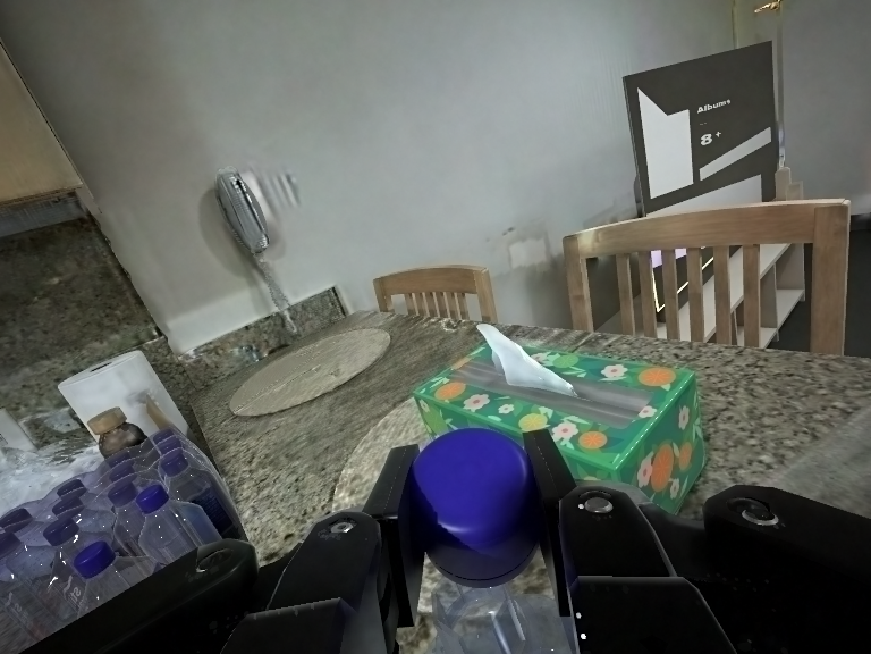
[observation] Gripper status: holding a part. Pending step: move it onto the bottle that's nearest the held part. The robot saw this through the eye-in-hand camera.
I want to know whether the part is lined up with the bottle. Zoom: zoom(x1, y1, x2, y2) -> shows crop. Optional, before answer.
zoom(390, 384, 660, 654)
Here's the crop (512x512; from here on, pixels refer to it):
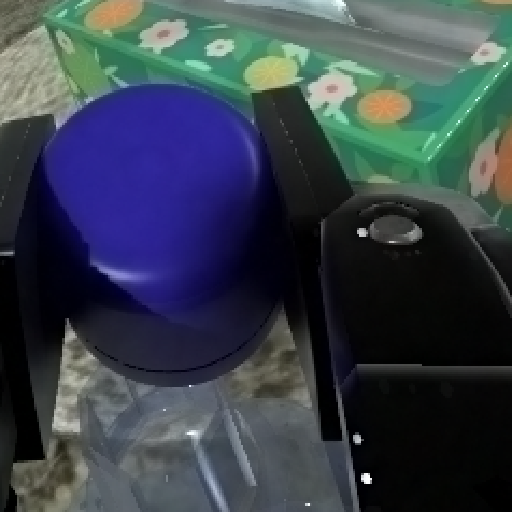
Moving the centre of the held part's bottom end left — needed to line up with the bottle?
Yes
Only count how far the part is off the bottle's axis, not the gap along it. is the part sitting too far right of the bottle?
yes
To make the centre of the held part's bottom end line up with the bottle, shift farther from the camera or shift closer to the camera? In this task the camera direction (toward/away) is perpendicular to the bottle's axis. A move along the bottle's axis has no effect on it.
Farther
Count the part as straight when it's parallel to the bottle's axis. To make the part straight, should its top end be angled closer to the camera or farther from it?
It should be angled farther from the camera.
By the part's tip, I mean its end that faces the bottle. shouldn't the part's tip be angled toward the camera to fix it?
yes
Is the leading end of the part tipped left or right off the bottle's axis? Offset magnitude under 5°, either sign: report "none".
none
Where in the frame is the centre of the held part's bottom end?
(169, 264)
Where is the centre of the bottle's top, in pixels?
(149, 401)
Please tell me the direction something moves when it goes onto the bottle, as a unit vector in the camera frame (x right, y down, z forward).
[0.31, 0.90, 0.32]
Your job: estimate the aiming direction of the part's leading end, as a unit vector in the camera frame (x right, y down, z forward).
[0.18, 0.81, 0.56]
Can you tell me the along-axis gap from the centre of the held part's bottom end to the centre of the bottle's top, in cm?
2.91 cm
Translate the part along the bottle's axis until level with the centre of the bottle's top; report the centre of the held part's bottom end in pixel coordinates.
(226, 415)
